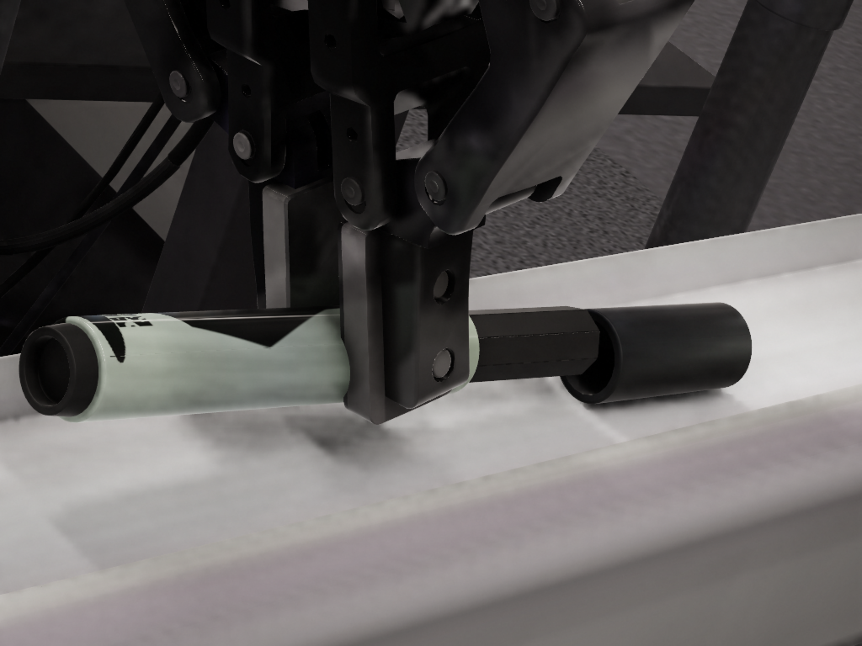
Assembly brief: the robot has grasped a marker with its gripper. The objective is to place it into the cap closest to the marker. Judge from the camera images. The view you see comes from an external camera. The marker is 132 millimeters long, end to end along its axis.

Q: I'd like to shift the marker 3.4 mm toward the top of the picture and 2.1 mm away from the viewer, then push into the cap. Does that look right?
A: No. That move goes the wrong way. Swing the marker's rear end 5.8 degrees away from the viewer, pivoting on its leading end. Shift the marker 3.4 mm toward the bottom of the picture and 2.1 mm away from the viewer. Then push it straight in.
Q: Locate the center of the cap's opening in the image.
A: (587, 356)
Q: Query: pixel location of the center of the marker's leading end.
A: (573, 340)
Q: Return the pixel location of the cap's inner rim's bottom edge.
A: (590, 395)
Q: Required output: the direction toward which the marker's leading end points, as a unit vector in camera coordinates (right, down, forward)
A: [0.68, -0.03, 0.73]
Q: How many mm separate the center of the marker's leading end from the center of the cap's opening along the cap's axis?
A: 5.3 mm
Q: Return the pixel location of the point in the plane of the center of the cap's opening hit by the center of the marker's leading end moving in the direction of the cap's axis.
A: (593, 338)
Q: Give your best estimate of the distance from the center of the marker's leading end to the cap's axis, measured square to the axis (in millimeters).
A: 4.0
